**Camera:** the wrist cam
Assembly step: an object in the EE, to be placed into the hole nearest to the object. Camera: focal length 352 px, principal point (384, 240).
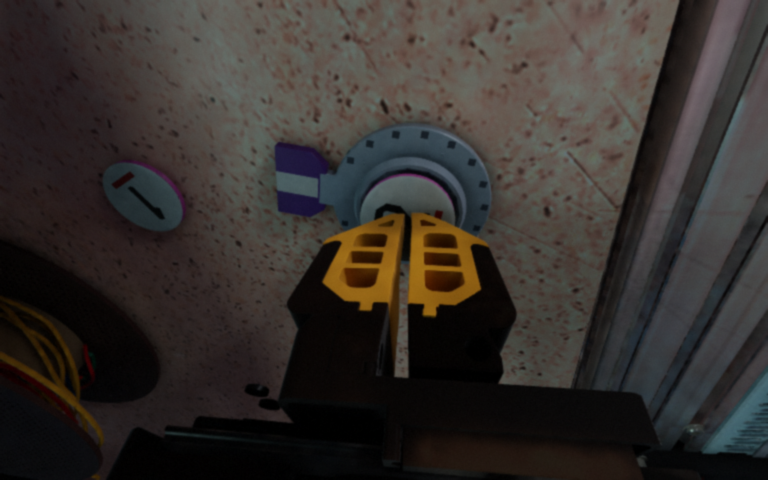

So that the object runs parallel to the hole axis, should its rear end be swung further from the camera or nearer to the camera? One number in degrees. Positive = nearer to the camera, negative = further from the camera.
-7
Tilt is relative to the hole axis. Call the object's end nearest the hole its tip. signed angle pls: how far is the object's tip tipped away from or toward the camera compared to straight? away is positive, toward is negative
+7°
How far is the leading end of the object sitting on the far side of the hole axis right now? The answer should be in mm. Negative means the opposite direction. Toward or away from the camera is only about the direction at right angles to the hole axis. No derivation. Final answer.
-0.5
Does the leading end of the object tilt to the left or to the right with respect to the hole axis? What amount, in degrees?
0°
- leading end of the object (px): (407, 218)
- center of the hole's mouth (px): (408, 214)
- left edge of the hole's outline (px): (360, 208)
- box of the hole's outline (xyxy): [361, 170, 457, 251]
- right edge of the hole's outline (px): (457, 219)
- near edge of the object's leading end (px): (412, 173)
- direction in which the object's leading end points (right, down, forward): [0.11, -0.50, 0.86]
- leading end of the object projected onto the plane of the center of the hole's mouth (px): (407, 213)
